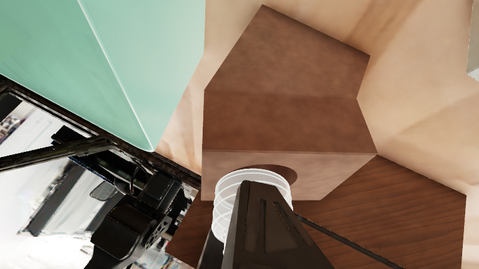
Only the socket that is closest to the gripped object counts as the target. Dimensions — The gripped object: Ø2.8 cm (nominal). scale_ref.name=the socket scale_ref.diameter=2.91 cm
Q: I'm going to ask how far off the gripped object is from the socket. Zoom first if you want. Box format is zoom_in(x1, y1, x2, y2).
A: zoom_in(140, 99, 310, 269)
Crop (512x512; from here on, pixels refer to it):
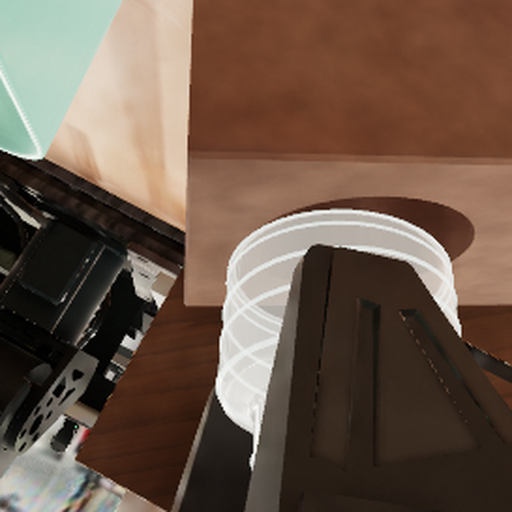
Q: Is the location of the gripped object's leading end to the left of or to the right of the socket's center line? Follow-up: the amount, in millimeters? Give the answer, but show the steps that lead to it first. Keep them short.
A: Leading end at (339, 276), socket at (360, 246)
Gap along the axis ≈ 3.9 mm
Pushed straight in, it lands at (337, 247)
Its miss has a component of 23.0 px left
Scale that way ≈ 7.83 px/mm
Offset = 23.0 / 7.83 = 2.9 mm
Final answer: left, 2.9 mm
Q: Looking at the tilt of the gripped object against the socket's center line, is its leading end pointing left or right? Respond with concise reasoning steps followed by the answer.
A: Leading end at (339, 276)
10 mm back along its center line: (340, 351)
If it were straight, that would be at (345, 358)
The difference has a component of 4.6 px left
At about 8.58 px/mm, that's 4.6 / 8.58 = 0.5 mm
Its rear end leans asin(0.5 / 10) = 3° that way, so its leading end points right
Final answer: right
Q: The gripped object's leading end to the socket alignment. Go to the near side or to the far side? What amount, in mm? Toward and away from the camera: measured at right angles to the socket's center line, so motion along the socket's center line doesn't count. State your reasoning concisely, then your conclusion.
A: Leading end at (339, 276), socket at (360, 246)
Gap along the axis ≈ 3.9 mm
Pushed straight in, it lands at (337, 247)
Its miss has a component of 1.2 px to the near side
Scale that way ≈ 2.97 px/mm
Offset = 1.2 / 2.97 = 0.4 mm
Final answer: far side, 0.4 mm
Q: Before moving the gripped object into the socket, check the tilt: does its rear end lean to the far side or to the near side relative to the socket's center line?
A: near side
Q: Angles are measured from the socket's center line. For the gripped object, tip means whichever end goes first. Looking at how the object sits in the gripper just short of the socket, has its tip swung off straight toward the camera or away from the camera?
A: Its tip has swung 13° away from the camera.
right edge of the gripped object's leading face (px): (451, 273)
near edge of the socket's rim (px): (357, 197)
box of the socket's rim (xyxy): [246, 196, 475, 285]
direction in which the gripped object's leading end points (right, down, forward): [0.03, -0.70, 0.71]
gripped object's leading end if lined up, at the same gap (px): (362, 276)
